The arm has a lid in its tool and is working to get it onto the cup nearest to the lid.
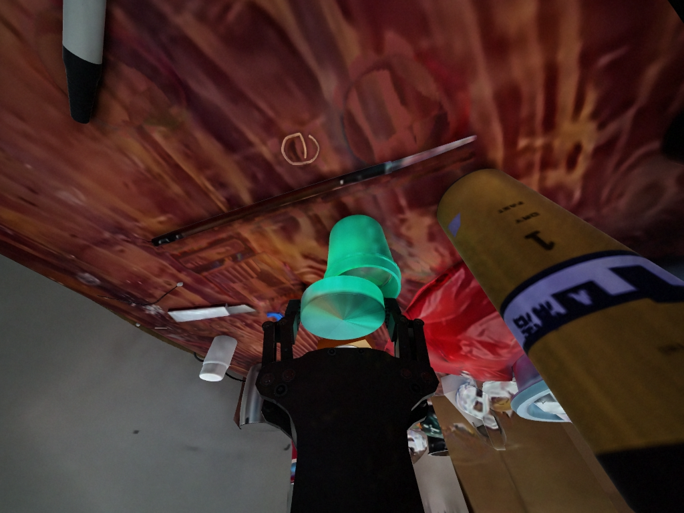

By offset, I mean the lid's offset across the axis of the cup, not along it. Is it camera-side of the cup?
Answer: No.
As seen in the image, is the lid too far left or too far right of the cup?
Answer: Too far left
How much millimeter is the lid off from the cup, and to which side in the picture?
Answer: 17 mm to the left
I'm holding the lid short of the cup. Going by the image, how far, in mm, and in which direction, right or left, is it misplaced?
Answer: 17 mm, left
